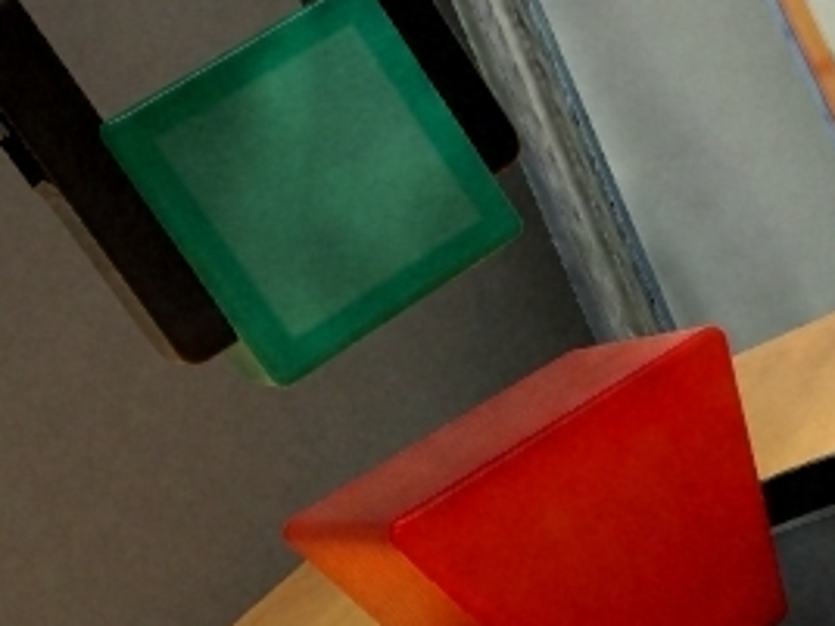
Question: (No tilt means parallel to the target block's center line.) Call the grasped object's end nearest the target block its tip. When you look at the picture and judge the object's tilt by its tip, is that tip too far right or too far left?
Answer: The tip is too far right.
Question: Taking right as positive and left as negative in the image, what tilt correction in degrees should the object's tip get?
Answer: -5°
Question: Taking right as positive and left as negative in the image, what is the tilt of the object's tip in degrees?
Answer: 5°
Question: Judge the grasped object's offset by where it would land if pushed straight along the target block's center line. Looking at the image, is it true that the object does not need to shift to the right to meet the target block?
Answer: No
